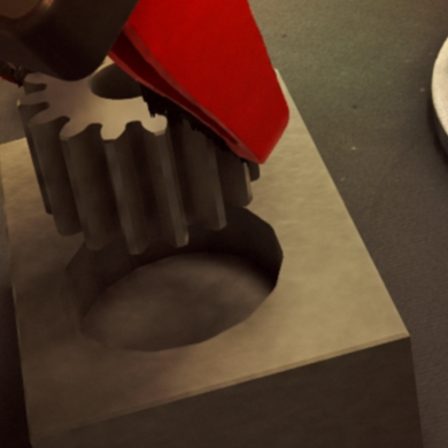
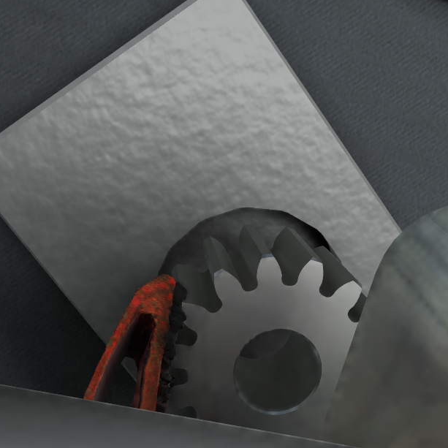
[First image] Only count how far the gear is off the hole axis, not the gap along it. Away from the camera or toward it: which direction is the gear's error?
Away from the camera.
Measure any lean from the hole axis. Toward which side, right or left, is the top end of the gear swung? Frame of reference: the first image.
right
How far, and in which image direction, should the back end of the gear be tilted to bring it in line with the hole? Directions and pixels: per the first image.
3° to the left
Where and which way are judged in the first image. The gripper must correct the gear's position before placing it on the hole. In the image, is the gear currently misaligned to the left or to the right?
To the right
